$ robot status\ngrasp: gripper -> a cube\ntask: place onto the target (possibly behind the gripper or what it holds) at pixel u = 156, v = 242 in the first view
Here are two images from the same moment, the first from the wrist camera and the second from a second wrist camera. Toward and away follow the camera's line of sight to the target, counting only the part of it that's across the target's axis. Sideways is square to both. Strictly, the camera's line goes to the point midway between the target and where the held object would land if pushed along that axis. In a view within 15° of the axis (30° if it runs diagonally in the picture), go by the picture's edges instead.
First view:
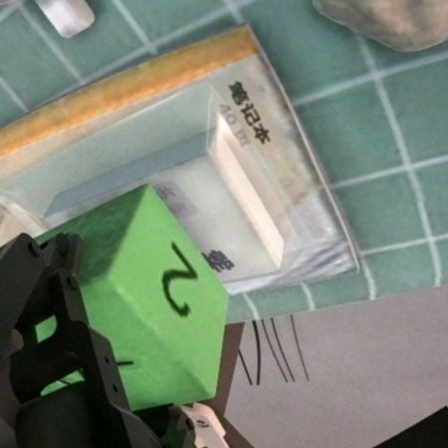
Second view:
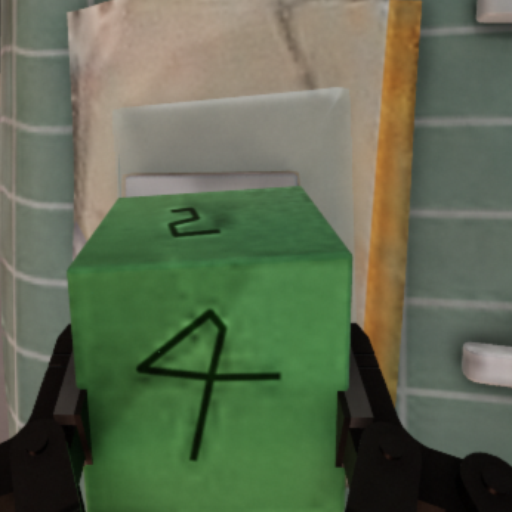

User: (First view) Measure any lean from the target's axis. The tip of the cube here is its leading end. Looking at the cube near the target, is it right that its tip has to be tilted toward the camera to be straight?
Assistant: Yes
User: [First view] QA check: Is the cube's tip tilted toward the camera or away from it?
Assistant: The tip is tilted 14° away from the camera.
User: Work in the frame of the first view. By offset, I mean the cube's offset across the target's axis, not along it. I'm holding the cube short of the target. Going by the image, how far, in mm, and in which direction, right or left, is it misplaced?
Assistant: 8.7 mm, left
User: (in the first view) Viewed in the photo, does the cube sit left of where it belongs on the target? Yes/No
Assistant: Yes
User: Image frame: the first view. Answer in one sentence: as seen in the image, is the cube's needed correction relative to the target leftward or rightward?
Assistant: Its needed correction is rightward.
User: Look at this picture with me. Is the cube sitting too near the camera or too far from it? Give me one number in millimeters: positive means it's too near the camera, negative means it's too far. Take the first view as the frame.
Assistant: -6.1 mm
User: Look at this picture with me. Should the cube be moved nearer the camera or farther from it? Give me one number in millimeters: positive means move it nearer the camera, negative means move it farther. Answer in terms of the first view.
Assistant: +6.1 mm
